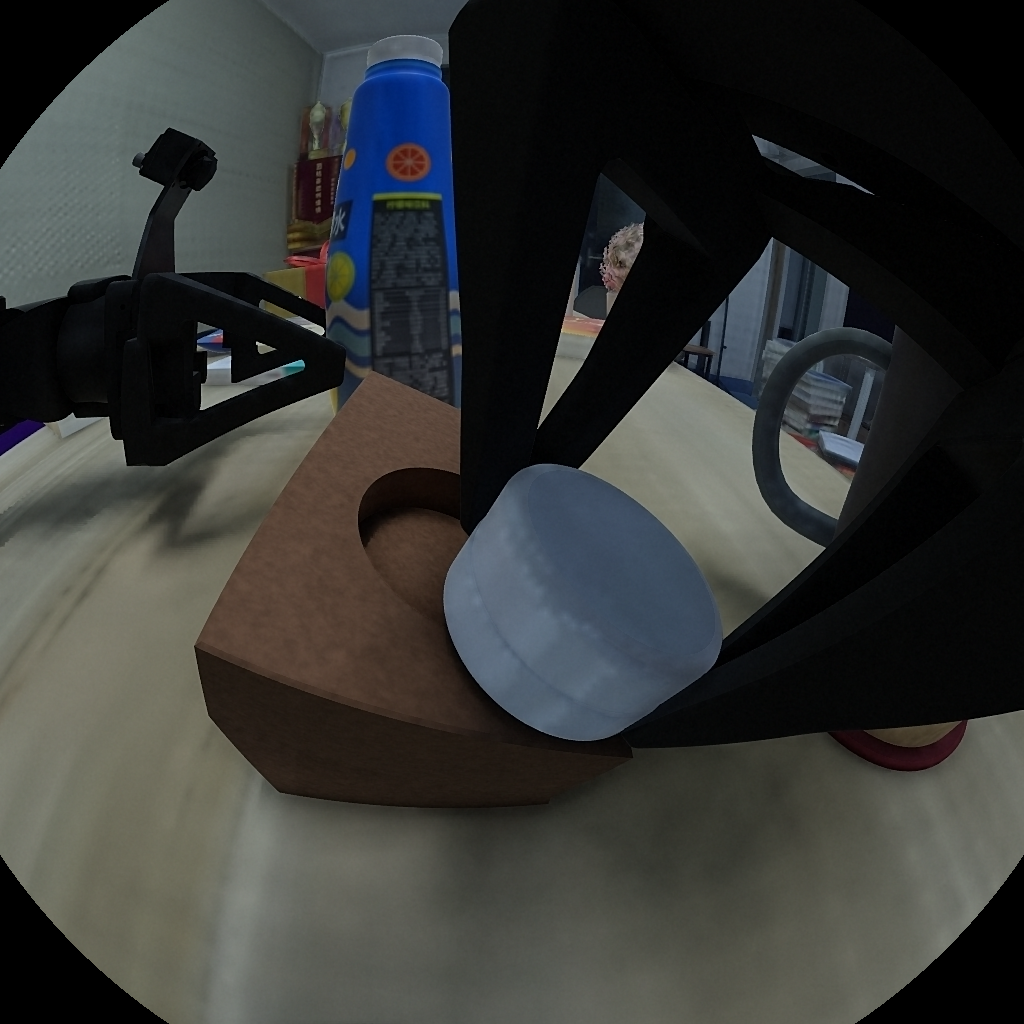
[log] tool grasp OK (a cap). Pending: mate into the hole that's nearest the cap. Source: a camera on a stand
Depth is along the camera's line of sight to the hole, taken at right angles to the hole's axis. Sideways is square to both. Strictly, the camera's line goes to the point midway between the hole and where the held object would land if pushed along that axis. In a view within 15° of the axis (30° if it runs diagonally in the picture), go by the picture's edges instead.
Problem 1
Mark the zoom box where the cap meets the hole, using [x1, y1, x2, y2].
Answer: [270, 424, 870, 1024]
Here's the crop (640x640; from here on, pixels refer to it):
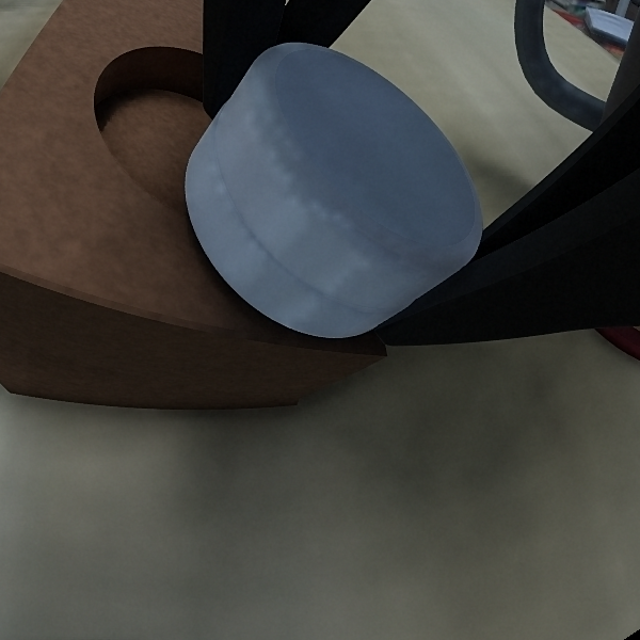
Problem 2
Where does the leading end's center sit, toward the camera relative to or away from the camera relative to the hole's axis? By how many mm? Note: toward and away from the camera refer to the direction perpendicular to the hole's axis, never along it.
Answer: toward, 7.8 mm
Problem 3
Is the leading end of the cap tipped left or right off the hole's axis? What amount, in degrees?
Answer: left, 1 deg
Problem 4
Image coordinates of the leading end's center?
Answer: (303, 219)
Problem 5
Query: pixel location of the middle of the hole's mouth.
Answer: (211, 125)
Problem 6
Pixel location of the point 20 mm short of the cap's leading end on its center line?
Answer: (384, 137)
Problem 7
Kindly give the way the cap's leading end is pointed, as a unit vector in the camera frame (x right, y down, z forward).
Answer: [-0.50, 0.70, 0.51]
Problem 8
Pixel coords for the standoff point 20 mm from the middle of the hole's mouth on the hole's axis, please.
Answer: (267, 38)
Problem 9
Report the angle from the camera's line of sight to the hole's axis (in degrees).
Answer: 52 deg
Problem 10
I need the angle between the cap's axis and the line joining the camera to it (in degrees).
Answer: 51 deg
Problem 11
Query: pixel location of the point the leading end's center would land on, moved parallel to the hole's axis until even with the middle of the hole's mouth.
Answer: (294, 227)
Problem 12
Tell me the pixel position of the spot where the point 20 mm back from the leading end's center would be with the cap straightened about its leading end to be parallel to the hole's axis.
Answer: (383, 136)
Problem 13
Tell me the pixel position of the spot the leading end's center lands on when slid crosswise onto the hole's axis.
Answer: (218, 115)
